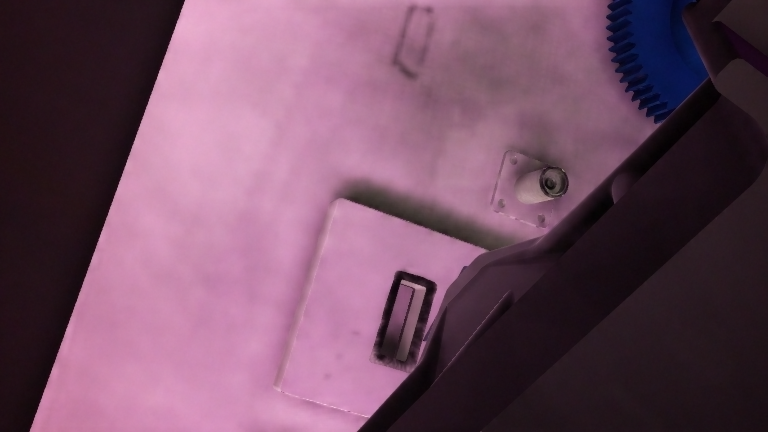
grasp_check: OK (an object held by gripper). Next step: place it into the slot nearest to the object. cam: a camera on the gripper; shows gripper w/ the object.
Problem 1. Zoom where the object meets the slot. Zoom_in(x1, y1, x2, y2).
zoom_in(320, 210, 510, 400)
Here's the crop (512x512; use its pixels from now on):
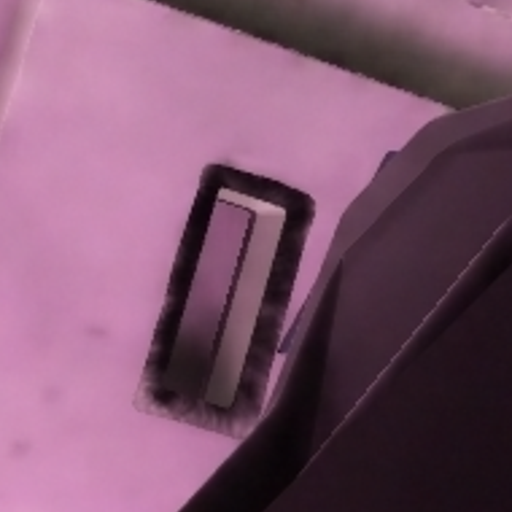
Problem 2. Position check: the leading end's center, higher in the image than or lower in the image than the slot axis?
higher
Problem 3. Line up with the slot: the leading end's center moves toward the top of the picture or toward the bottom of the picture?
down
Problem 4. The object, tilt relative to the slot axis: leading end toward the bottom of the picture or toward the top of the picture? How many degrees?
2 deg up
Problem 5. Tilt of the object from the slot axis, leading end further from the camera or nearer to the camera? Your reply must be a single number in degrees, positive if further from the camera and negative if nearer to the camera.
+2
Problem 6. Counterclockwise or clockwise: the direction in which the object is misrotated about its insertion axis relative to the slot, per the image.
clockwise
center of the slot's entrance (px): (226, 297)
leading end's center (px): (365, 270)
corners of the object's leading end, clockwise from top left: (388, 150), (451, 190), (341, 391), (276, 352)
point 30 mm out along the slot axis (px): (350, 303)
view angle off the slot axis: 19 deg
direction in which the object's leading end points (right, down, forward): [-0.27, 0.07, 0.96]
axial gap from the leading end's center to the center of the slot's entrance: 33 mm
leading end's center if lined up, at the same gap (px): (366, 304)
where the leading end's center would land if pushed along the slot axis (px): (225, 268)
